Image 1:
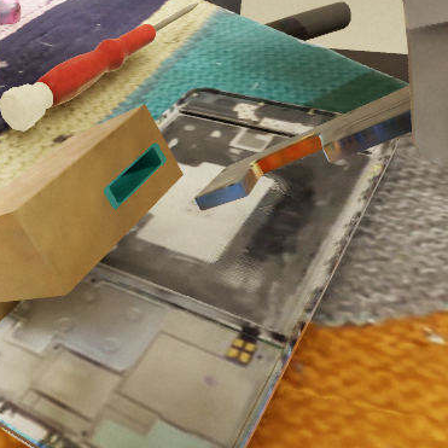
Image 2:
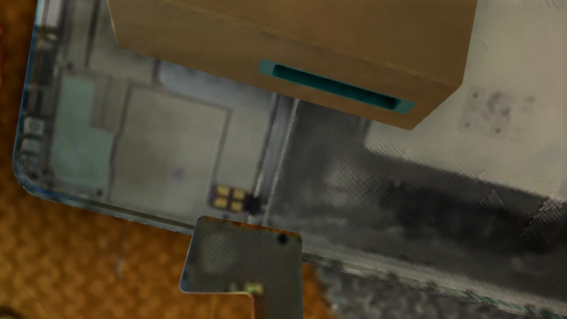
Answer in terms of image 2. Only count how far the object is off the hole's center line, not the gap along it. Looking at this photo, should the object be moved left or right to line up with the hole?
It should be moved right.

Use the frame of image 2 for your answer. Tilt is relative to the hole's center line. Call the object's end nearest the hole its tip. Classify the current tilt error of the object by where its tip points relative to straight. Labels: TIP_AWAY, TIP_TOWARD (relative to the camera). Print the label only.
TIP_AWAY

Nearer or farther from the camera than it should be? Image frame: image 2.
farther

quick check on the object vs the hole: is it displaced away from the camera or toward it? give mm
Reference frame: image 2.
away from the camera, 4.7 mm

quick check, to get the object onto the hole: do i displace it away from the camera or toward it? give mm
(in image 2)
toward the camera, 4.7 mm

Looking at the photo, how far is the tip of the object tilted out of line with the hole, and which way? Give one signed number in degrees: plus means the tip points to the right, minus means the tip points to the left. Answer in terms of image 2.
-12°
